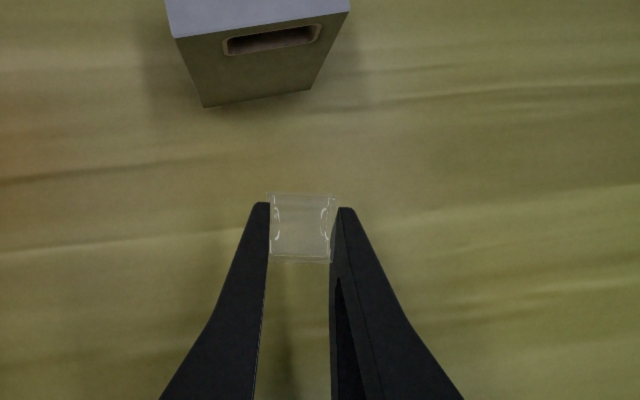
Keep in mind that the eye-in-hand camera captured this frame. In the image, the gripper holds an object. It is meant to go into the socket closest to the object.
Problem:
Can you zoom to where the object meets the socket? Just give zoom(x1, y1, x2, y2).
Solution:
zoom(80, 0, 460, 380)
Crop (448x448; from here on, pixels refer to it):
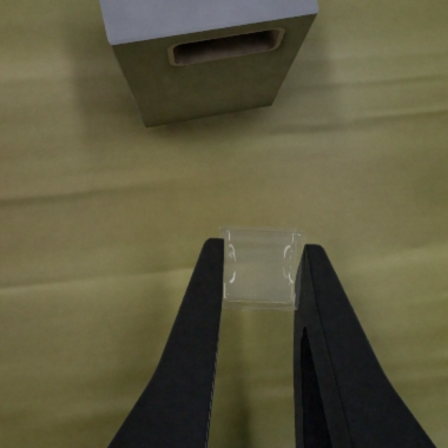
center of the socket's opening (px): (226,47)
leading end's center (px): (262,228)
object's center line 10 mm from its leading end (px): (260,278)
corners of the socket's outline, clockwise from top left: (172,45), (281,28), (273,49), (175,65)
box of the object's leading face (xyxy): [219, 224, 308, 233]
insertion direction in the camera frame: [-0.21, -0.98, 0.00]
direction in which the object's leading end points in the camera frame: [0.06, -0.99, -0.14]
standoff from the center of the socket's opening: 36 mm
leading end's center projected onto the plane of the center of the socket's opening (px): (224,49)
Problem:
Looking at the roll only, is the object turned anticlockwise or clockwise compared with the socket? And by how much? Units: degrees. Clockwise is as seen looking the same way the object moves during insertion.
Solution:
3.0° anticlockwise
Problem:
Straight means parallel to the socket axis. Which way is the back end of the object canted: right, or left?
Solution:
It's canted left.
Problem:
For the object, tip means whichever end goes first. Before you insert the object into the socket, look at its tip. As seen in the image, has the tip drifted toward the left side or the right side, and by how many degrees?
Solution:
The right side, 15.1 degrees
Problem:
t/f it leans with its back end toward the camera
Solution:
false
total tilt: 17.3°
